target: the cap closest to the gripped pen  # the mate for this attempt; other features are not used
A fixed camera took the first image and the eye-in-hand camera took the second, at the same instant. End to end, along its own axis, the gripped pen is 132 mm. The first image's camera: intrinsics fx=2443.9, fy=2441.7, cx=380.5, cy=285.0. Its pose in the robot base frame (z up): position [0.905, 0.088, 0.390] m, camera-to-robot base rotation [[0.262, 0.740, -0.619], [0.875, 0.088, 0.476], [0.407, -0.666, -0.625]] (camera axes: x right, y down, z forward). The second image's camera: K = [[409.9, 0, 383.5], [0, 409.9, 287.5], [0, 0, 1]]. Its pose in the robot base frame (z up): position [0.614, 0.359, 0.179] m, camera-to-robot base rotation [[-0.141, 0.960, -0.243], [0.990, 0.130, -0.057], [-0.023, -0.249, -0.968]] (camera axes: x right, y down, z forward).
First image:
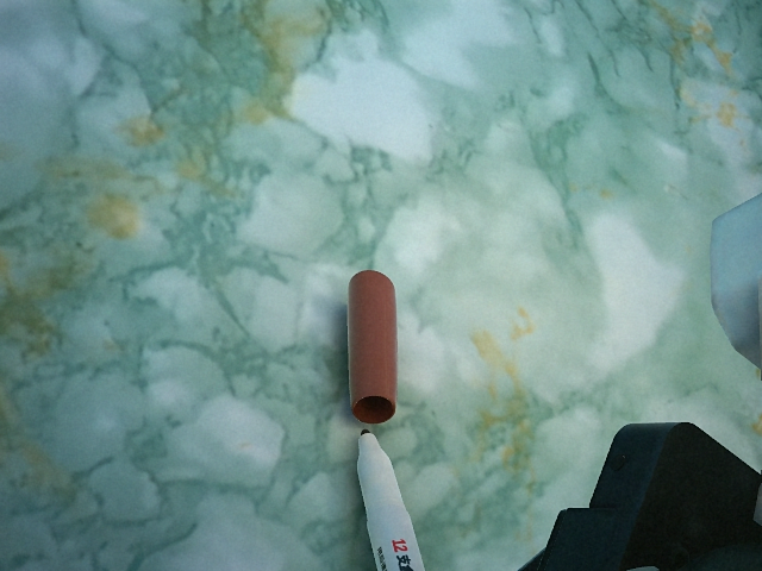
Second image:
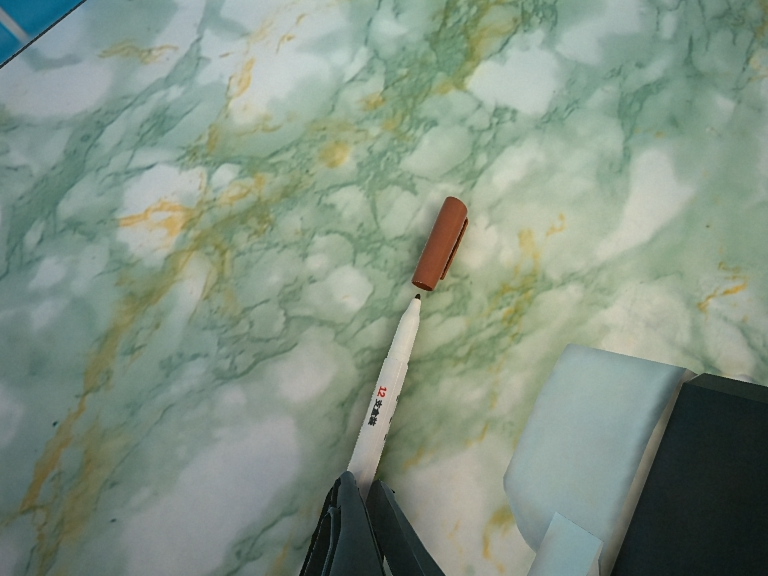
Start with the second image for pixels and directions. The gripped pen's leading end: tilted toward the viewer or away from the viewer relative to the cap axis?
away
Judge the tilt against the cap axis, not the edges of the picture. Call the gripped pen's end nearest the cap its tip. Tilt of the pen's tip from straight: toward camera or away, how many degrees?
Away, 11°
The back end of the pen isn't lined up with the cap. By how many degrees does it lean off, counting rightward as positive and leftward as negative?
+5°
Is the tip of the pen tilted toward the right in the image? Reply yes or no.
no
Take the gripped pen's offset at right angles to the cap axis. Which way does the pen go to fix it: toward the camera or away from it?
Toward the camera, 4.9 mm.
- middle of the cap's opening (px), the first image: (373, 409)
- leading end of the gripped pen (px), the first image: (364, 430)
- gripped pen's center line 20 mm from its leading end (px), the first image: (378, 484)
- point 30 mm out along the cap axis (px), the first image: (375, 505)
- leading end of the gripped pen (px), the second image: (418, 293)
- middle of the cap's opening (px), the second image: (422, 286)
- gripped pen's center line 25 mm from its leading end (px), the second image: (402, 345)
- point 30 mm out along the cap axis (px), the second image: (394, 350)
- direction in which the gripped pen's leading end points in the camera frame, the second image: [0.32, -0.86, 0.39]
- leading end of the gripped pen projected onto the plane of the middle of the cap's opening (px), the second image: (421, 288)
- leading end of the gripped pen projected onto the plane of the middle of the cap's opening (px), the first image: (364, 422)
